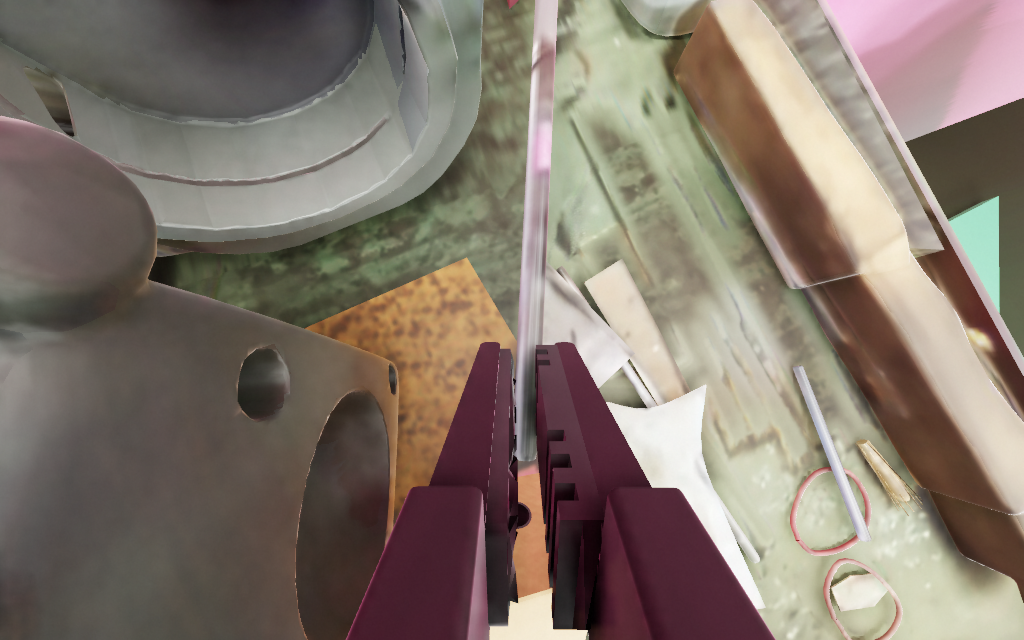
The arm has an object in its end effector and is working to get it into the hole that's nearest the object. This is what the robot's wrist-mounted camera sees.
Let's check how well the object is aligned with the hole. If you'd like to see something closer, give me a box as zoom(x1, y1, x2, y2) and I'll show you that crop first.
zoom(340, 310, 640, 610)
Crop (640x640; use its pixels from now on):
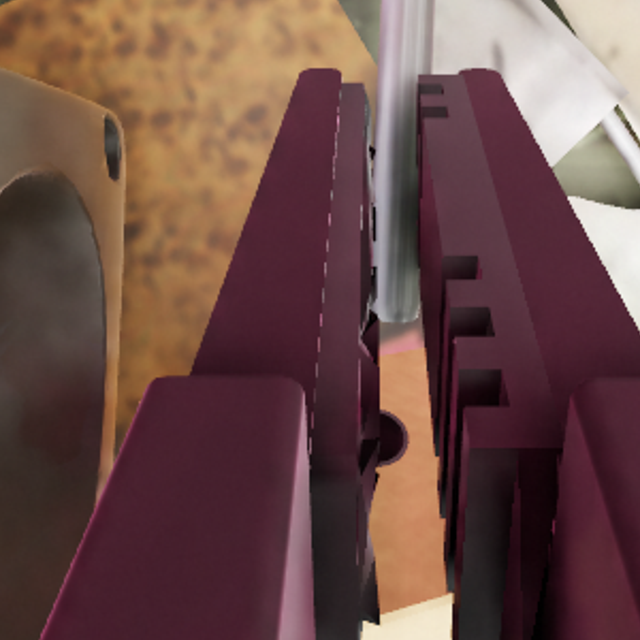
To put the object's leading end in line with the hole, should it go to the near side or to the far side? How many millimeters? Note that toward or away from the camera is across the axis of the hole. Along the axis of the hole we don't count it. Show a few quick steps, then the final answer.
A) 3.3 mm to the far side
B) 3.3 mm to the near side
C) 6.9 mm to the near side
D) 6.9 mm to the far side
Leading end at (392, 314), hole at (375, 436)
Gap along the axis ≈ 18.1 mm
Pushed straight in, it lands at (377, 465)
Its miss has a component of 28.3 px to the near side
Scale that way ≈ 8.7 px/mm
Offset = 28.3 / 8.7 = 3.3 mm
Answer: A
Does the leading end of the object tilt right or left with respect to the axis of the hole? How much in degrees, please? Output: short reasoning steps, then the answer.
Leading end at (392, 314)
20 mm back along its center line: (403, 92)
If it were straight, that would be at (413, 114)
The difference has a component of 12.5 px left
At about 11.48 px/mm, that's 12.5 / 11.48 = 1.1 mm
Its rear end leans asin(1.1 / 20) = 3° that way, so its leading end points right
Answer: right, 3°
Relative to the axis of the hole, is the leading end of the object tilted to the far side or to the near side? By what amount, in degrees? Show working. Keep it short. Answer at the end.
If it were straight, the object would be seen about 50° from end-on
It's seen about 73° from end-on
Its rear end leans 73 - 50 = 23° to the far side, so its leading end points to the near side
Answer: near side, 23°
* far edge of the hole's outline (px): (377, 412)
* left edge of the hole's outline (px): (346, 432)
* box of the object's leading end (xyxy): [364, 305, 421, 324]
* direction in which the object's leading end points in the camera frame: [-0.05, 0.99, -0.09]
